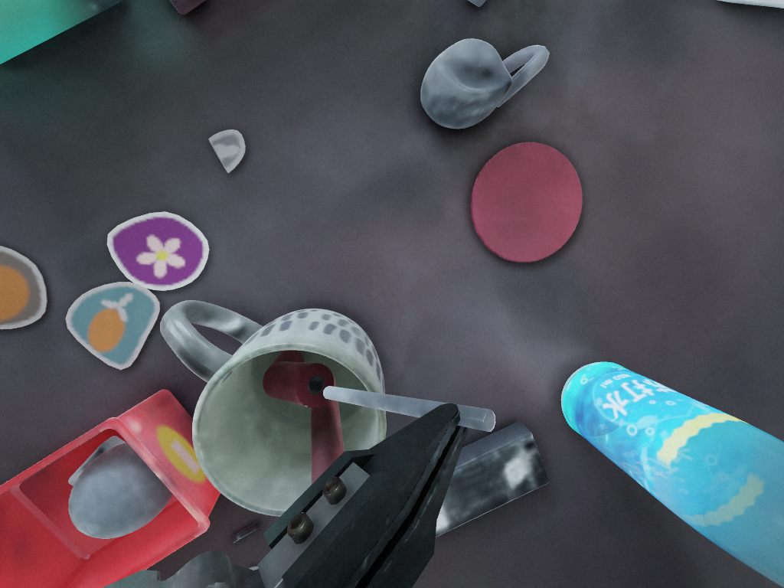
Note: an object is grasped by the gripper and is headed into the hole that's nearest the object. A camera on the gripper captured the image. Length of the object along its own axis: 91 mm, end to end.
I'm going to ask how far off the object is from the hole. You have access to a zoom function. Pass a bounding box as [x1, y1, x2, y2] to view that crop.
[270, 330, 370, 430]
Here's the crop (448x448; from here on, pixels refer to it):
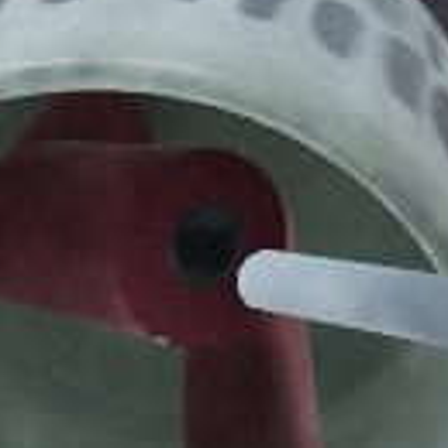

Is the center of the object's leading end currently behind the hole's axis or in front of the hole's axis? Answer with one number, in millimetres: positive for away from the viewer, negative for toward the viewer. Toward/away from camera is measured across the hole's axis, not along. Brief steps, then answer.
Leading end at (259, 278), hole at (206, 245)
Gap along the axis ≈ 16.8 mm
Pushed straight in, it lands at (183, 266)
Its miss has a component of 18.8 px toward the viewer
Scale that way ≈ 7.11 px/mm
Offset = 18.8 / 7.11 = 2.6 mm
Final answer: -2.6

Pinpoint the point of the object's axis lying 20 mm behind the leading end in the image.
(363, 296)

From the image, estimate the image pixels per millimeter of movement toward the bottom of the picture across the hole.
8.5

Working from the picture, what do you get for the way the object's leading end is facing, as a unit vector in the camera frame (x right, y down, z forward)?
[-0.68, 0.13, 0.72]

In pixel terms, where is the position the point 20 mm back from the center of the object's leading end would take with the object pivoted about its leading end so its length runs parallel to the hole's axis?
(367, 295)

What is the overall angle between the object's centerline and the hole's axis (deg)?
1
